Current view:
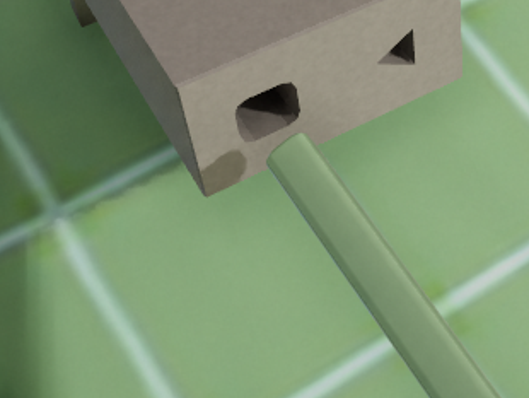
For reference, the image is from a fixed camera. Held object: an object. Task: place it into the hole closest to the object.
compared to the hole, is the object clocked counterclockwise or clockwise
counterclockwise
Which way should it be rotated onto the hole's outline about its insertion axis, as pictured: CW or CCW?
CW
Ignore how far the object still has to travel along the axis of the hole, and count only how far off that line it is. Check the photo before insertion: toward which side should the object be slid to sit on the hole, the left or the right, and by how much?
The right, 0.7 mm
